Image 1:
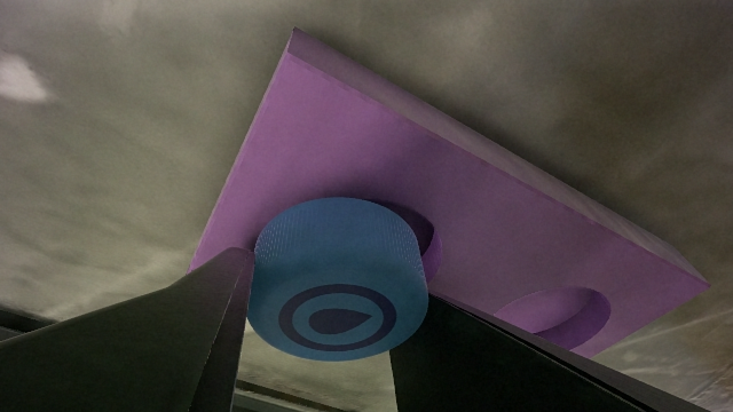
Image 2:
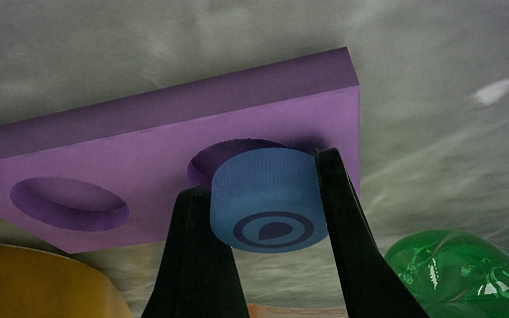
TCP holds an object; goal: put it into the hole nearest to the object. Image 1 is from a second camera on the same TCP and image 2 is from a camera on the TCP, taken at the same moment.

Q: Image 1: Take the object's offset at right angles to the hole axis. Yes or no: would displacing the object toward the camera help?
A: No
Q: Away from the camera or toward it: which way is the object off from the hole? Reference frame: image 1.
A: toward
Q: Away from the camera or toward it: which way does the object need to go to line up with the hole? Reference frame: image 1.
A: away
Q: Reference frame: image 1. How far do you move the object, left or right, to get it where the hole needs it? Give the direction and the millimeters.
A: 5.1 mm right
